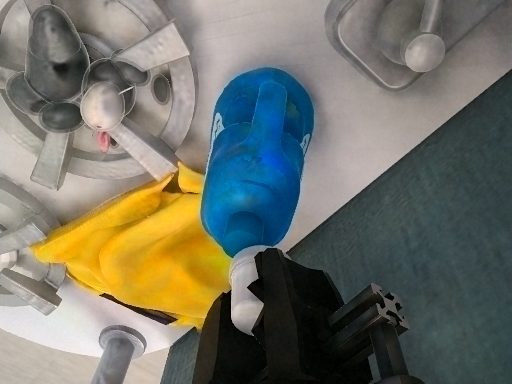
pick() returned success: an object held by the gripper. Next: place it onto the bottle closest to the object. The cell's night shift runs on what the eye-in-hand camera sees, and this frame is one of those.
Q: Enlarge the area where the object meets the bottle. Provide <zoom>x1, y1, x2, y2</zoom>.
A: <zoom>160, 180, 320, 340</zoom>
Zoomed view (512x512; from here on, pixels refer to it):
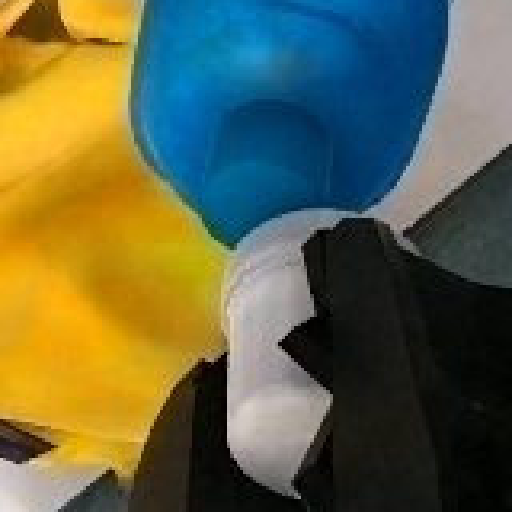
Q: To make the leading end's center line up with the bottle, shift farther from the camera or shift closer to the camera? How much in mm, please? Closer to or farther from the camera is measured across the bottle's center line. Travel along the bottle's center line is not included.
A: closer, 6.7 mm
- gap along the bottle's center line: 3.9 mm
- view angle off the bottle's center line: 42°
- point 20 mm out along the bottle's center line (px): (240, 335)
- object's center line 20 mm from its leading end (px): (317, 416)
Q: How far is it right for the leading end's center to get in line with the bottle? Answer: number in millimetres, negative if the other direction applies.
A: -9.0
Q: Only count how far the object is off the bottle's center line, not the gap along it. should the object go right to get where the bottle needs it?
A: no
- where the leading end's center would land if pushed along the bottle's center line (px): (330, 263)
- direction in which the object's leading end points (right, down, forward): [0.07, -0.55, 0.83]
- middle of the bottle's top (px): (261, 212)
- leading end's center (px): (328, 286)
